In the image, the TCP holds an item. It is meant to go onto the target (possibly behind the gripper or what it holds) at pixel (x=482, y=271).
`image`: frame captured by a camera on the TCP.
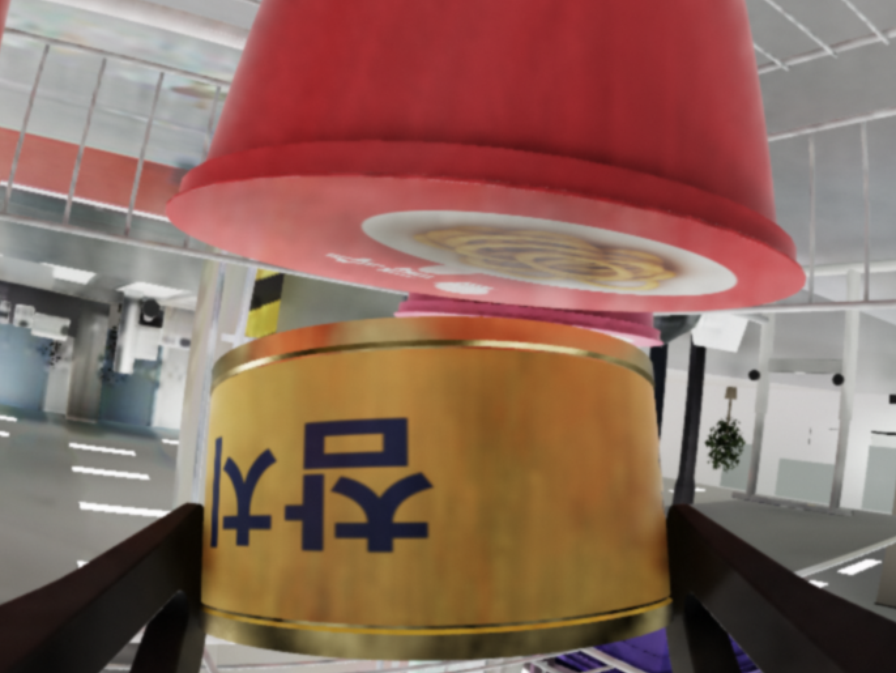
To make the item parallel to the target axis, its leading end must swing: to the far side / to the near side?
near side

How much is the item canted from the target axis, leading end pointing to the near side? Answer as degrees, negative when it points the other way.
-16

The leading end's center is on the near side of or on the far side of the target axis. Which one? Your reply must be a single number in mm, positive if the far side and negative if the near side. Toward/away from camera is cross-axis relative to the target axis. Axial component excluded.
-2

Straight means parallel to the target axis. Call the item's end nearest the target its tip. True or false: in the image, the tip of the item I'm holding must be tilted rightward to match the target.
True

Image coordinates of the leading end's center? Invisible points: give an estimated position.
[432, 391]

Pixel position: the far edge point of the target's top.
[473, 304]

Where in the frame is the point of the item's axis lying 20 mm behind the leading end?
[434, 509]

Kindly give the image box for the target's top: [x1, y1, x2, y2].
[165, 174, 808, 315]

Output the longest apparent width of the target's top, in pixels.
647

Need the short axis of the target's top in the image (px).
121

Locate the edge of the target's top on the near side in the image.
[507, 185]

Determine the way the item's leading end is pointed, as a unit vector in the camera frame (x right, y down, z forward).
[-0.02, -0.91, 0.41]

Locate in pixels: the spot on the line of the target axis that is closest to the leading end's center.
[467, 396]

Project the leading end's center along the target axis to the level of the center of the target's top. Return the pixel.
[448, 265]
